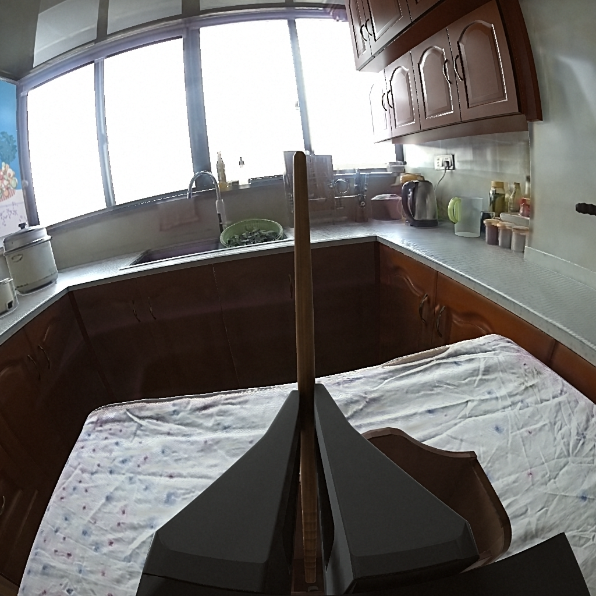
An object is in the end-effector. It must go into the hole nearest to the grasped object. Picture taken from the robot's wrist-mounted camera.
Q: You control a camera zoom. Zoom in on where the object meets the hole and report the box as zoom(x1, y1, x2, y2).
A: zoom(270, 496, 370, 596)
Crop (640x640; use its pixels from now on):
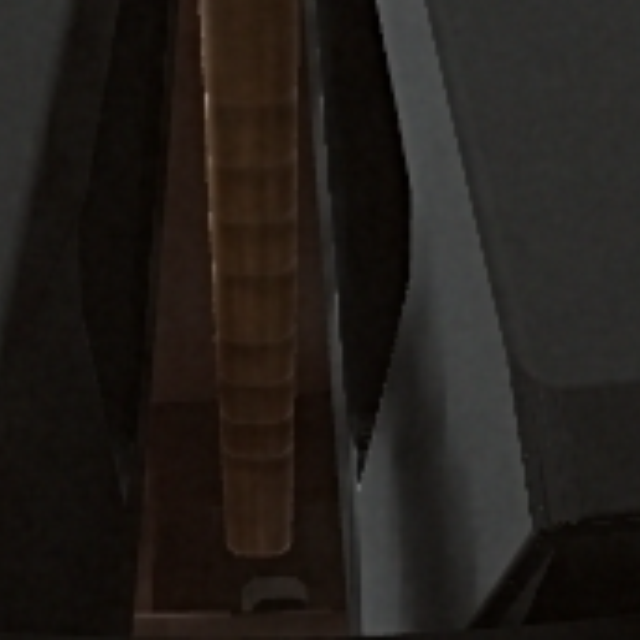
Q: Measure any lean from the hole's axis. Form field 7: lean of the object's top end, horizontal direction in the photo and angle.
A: Right, 4°
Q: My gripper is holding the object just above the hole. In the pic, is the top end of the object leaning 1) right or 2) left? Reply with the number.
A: 1
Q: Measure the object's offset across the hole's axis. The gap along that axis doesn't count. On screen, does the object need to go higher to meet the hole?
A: No
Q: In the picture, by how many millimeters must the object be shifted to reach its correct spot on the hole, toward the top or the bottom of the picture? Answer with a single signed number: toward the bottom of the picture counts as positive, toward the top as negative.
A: +1.6 mm
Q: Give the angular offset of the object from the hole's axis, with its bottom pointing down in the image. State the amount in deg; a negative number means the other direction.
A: +8
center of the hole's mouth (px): (274, 604)
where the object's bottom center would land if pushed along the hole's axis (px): (278, 592)
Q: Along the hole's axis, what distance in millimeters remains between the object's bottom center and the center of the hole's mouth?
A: Unclear when looking along the axis: about 31 to 59 mm. A side view would settle it.
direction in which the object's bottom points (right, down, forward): [0.03, 0.97, 0.25]
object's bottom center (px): (258, 531)
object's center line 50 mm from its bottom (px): (254, 342)
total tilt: 9 deg
